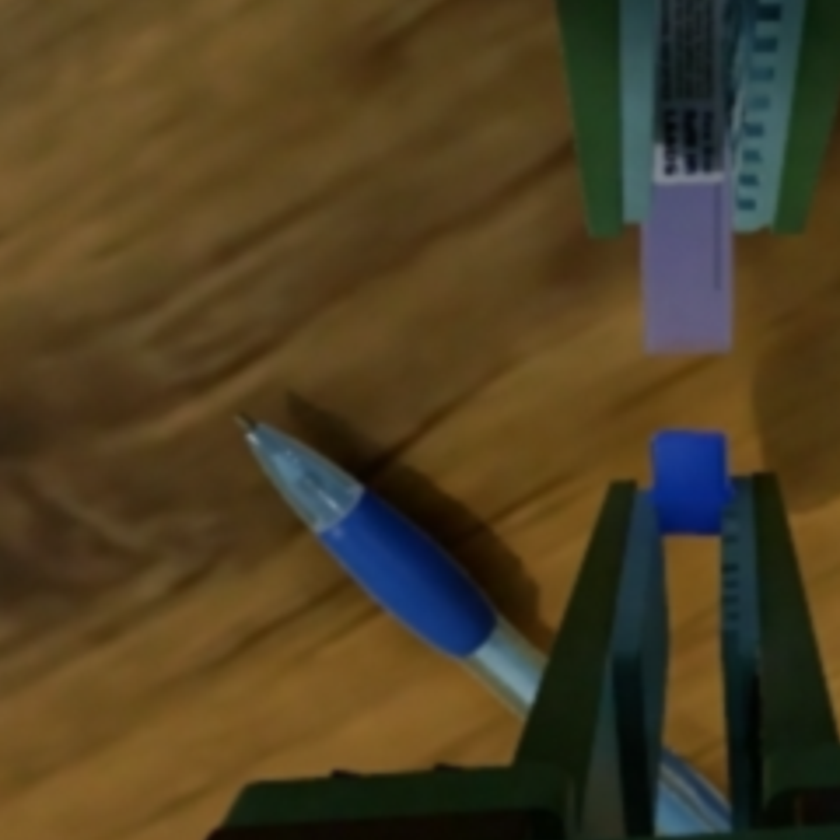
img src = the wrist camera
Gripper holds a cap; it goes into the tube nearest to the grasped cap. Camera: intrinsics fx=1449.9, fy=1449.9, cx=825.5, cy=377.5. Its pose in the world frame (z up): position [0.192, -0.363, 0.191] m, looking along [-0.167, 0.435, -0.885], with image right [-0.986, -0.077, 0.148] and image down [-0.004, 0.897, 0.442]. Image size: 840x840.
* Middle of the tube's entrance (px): (687, 345)
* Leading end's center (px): (688, 435)
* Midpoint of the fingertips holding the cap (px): (699, 562)
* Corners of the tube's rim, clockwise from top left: (647, 340), (724, 338), (727, 351), (648, 353)
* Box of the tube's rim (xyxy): [647, 338, 727, 353]
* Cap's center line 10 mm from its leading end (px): (693, 509)
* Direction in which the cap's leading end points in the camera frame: [-0.02, -0.95, -0.31]
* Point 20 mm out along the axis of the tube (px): (688, 486)
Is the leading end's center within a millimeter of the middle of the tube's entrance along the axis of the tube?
No
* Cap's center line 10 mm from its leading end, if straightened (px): (689, 503)
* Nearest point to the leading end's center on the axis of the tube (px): (687, 435)
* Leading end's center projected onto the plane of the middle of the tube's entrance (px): (688, 346)
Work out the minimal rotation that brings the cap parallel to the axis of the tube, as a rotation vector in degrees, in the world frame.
[-9, 0, -2]
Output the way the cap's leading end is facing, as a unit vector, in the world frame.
[0.08, -0.99, -0.15]
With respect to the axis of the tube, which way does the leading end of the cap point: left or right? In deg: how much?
3° left
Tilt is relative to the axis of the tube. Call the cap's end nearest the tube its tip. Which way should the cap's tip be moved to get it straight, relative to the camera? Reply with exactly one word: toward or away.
toward
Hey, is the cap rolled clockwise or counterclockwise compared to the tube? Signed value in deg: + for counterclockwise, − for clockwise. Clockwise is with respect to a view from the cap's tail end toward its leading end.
15
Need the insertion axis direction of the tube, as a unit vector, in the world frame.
[0.04, -1.00, 0.00]
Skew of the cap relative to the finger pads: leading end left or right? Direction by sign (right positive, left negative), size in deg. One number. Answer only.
0
